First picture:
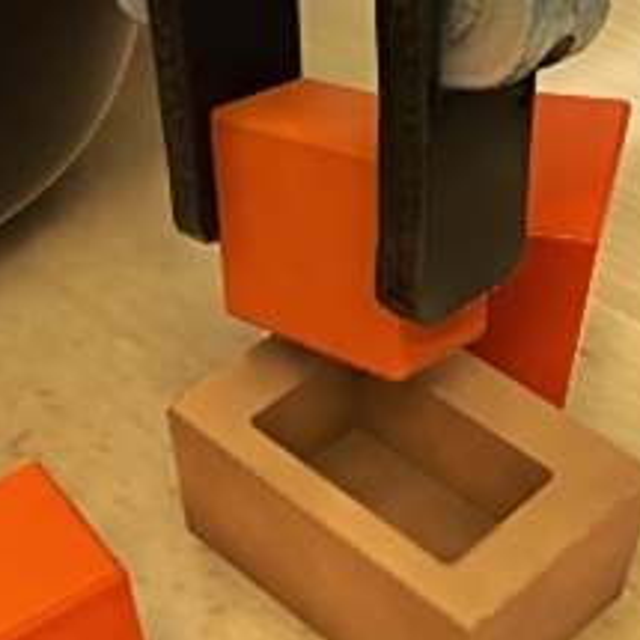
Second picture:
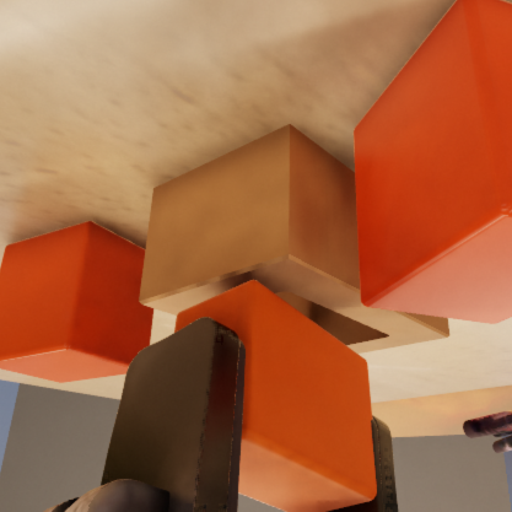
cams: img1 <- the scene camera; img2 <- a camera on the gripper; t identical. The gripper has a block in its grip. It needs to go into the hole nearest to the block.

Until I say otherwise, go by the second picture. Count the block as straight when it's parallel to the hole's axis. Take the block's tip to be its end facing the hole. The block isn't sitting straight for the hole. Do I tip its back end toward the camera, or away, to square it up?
Away

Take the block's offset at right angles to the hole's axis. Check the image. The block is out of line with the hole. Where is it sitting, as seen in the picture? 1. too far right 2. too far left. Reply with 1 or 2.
2

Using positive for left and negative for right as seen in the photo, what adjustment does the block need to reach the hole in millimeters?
-5.1 mm

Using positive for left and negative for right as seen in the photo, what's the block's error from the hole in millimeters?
+5.1 mm

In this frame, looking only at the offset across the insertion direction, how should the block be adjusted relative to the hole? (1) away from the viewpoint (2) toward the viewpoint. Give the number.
1

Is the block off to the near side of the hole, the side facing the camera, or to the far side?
near
